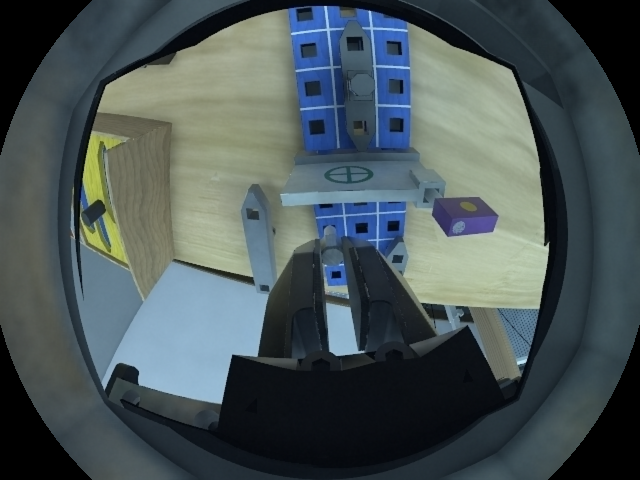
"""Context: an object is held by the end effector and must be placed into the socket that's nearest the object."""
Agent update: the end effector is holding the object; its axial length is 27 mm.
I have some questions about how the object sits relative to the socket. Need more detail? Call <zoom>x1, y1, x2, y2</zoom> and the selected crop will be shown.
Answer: <zoom>270, 180, 380, 290</zoom>
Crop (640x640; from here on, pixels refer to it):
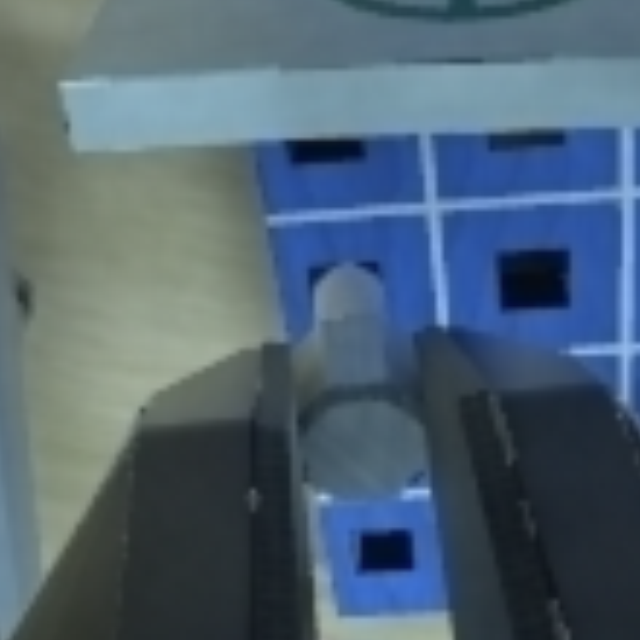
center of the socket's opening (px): [323, 129]
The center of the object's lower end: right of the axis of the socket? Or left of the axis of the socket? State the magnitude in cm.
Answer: 0.38 cm right
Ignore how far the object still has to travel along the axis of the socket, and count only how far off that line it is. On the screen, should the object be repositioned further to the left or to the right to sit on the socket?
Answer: It should be repositioned further to the left.
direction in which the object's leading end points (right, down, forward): [-0.01, -0.51, 0.86]
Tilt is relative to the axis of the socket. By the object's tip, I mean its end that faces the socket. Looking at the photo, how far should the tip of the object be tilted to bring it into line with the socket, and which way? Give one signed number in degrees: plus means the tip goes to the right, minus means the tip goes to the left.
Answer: 4.2°
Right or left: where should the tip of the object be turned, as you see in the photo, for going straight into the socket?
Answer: right
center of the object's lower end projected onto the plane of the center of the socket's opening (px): [357, 141]
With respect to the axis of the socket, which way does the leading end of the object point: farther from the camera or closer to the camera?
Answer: farther
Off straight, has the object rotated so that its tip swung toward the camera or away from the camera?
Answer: Away from the camera
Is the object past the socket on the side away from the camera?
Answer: Yes
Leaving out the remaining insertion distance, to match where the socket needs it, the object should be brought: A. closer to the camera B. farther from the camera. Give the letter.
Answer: A
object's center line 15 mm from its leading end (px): [356, 368]
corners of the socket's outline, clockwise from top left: [282, 100], [354, 93], [363, 157], [292, 163]
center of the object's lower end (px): [348, 282]
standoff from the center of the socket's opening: 2.71 cm
